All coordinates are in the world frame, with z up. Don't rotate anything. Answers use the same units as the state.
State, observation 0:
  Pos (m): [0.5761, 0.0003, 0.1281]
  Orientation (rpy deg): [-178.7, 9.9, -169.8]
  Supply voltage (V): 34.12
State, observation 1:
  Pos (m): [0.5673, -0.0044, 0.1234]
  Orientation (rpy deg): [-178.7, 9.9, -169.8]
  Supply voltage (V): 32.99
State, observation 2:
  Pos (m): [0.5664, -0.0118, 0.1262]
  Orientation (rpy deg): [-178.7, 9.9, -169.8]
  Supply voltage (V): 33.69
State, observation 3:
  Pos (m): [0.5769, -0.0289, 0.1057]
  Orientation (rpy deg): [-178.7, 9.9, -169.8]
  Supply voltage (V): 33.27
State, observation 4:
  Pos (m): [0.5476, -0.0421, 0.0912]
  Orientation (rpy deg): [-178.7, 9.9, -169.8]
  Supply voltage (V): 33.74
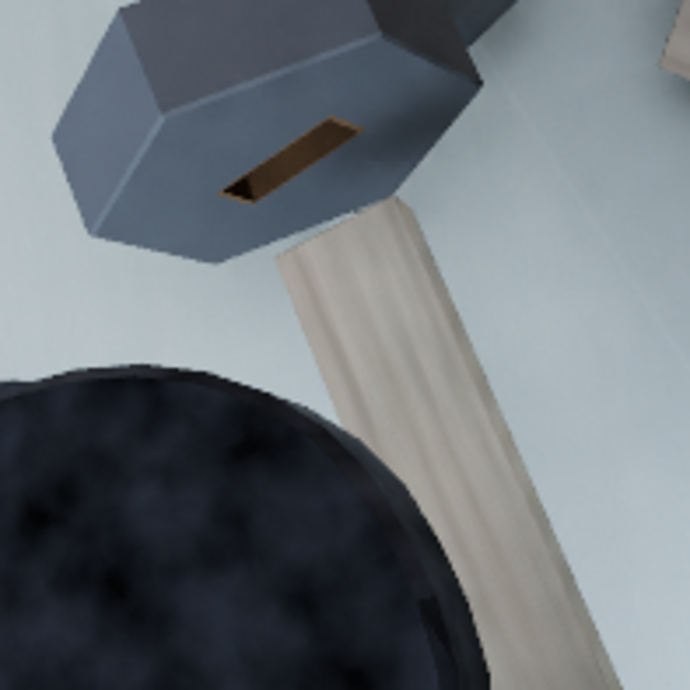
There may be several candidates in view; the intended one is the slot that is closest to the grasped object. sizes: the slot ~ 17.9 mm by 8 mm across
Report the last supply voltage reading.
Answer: 33.74 V

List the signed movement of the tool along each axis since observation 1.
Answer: [-0.0197, -0.0377, -0.0322]

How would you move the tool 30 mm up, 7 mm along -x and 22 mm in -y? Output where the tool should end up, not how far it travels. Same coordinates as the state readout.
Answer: [0.5406, -0.0641, 0.1212]
